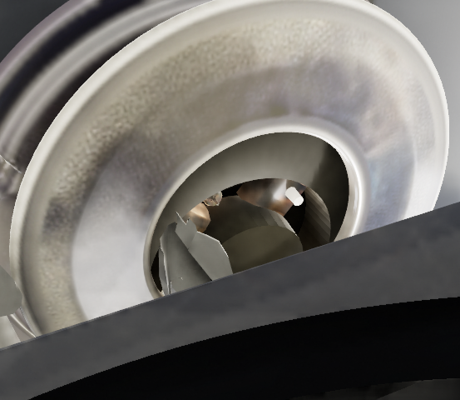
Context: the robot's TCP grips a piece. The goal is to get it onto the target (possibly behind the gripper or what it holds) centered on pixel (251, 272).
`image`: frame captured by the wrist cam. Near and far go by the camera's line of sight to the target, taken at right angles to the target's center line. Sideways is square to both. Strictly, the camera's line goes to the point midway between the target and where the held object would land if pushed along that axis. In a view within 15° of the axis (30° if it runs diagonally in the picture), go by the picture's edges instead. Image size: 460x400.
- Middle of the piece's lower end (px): [252, 228]
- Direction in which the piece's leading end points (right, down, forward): [-0.38, -0.52, 0.76]
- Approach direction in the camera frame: [-0.37, -0.56, 0.75]
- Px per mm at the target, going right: 2.9
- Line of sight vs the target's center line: 51°
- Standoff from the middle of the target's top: 8.7 mm
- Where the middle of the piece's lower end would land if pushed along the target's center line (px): [240, 211]
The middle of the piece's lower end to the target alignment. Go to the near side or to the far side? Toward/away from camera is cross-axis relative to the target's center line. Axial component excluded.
Far side
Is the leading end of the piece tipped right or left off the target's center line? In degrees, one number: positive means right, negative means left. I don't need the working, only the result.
-1
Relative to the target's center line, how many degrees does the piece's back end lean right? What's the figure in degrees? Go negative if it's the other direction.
1
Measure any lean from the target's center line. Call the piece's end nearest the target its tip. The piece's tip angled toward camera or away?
away
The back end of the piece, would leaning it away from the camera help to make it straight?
Yes
